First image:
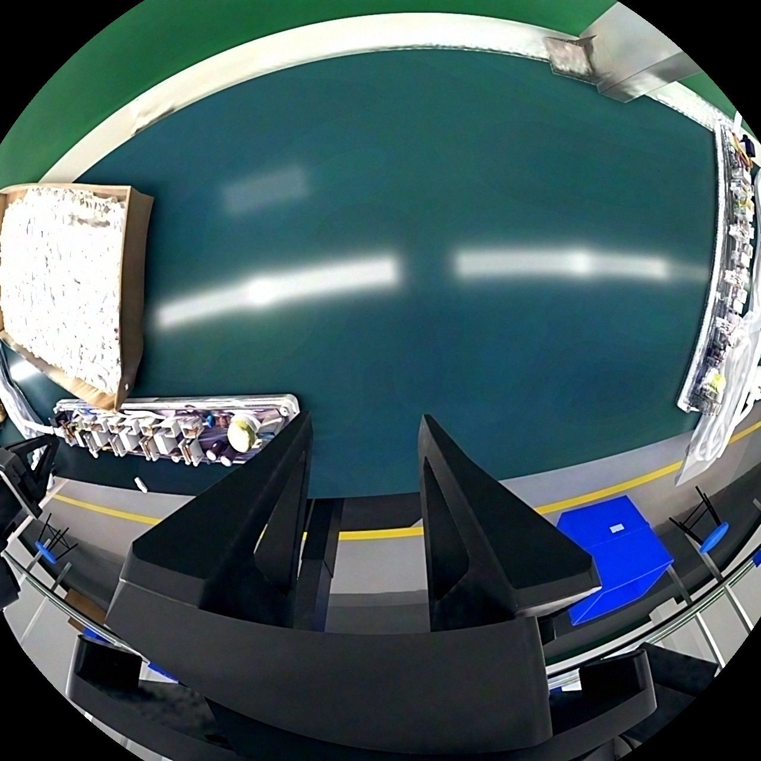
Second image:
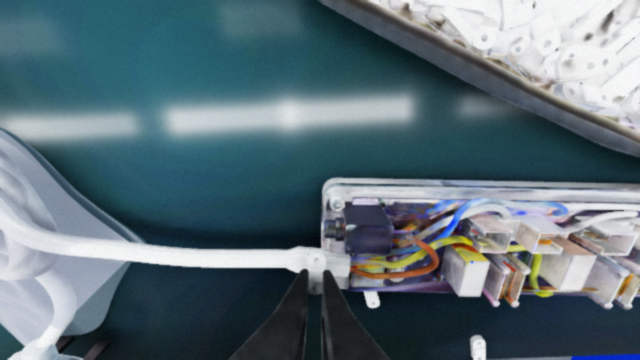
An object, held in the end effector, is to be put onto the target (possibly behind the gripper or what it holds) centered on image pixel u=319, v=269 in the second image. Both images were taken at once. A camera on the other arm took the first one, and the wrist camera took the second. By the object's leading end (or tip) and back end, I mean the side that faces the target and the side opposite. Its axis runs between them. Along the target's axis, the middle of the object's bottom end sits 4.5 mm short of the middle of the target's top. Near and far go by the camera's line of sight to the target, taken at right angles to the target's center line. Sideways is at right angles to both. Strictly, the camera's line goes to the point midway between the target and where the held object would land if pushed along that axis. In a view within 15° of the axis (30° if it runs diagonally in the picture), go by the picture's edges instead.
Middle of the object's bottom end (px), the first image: (54, 433)
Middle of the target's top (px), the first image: (58, 434)
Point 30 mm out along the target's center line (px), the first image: (43, 446)
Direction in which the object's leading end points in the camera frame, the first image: [0.02, -0.38, 0.92]
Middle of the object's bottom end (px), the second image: (316, 269)
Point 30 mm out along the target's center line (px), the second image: (319, 329)
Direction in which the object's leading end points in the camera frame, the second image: [0.01, -0.29, 0.96]
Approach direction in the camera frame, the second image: [0.01, -0.31, 0.95]
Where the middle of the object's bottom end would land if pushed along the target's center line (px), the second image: (316, 263)
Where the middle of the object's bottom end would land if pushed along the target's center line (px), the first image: (57, 431)

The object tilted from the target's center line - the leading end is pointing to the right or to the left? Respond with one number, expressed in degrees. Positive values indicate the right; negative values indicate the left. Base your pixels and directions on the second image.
0

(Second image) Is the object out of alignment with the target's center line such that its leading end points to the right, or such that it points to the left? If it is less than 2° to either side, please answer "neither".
neither

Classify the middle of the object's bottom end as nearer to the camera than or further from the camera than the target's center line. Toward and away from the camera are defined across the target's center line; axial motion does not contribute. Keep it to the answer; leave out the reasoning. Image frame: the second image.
Nearer

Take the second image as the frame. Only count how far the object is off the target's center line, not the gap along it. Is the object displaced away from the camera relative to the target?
No

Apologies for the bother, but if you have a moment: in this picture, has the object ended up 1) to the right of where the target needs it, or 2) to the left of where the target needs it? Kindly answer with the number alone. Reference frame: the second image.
2

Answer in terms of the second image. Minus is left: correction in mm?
1.7 mm

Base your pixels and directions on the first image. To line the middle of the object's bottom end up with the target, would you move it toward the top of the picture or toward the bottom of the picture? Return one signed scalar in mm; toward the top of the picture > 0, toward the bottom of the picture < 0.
-3.9

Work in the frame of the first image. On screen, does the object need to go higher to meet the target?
No
